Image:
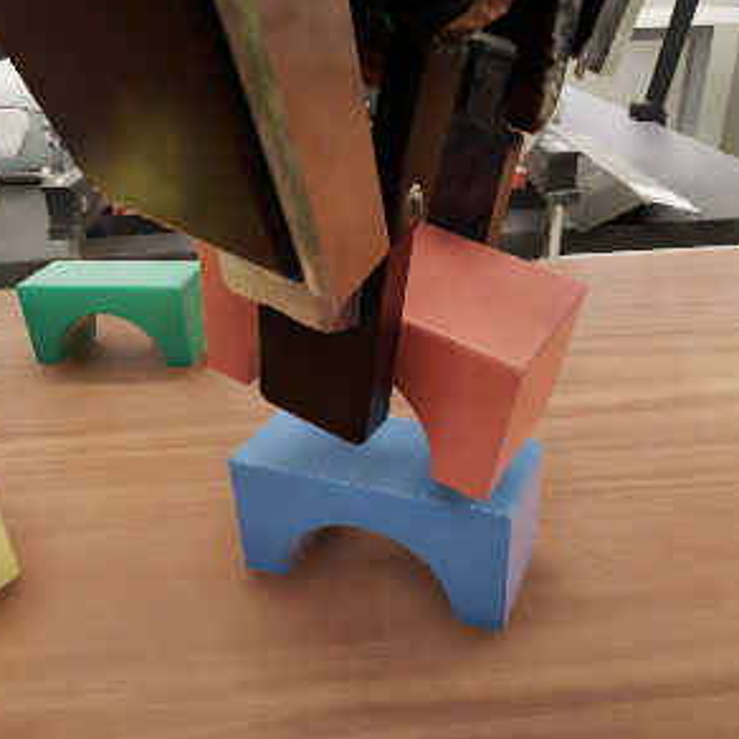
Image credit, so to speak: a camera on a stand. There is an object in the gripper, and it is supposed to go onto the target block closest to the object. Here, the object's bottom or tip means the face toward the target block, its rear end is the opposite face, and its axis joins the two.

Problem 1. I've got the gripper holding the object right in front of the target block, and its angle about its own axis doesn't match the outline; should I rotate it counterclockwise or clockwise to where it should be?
Rotate it 8° counterclockwise.
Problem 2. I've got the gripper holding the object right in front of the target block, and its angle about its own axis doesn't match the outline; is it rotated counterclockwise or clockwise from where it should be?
It's rotated 8° clockwise from where it should be.
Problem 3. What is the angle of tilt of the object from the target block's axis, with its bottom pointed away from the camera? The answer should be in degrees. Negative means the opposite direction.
14
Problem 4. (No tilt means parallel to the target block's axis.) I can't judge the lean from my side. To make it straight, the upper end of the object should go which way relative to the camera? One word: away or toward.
away
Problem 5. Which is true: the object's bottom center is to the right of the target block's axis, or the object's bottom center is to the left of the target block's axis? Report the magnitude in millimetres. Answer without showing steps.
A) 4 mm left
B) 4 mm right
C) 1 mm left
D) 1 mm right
C
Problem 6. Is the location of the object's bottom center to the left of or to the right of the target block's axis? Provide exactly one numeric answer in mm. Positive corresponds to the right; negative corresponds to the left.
-1
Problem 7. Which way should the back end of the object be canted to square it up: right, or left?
It should be canted left.
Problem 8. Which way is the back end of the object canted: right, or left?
It's canted right.
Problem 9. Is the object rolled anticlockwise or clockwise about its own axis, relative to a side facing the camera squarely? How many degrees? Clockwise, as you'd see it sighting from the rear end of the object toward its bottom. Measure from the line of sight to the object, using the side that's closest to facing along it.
clockwise, 26°
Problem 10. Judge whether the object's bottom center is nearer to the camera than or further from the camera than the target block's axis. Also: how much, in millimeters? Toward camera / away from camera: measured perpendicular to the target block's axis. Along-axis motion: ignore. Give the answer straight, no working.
nearer, 3 mm
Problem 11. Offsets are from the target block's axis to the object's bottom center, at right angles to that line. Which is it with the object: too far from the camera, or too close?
Too close to the camera, 3 mm.
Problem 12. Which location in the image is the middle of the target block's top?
(385, 449)
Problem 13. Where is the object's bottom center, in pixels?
(375, 390)
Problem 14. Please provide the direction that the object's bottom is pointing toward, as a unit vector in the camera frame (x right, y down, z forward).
[-0.09, 0.70, 0.71]
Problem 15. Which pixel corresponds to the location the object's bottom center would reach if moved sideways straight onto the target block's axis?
(382, 383)
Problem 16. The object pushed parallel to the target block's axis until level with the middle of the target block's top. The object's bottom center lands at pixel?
(378, 456)
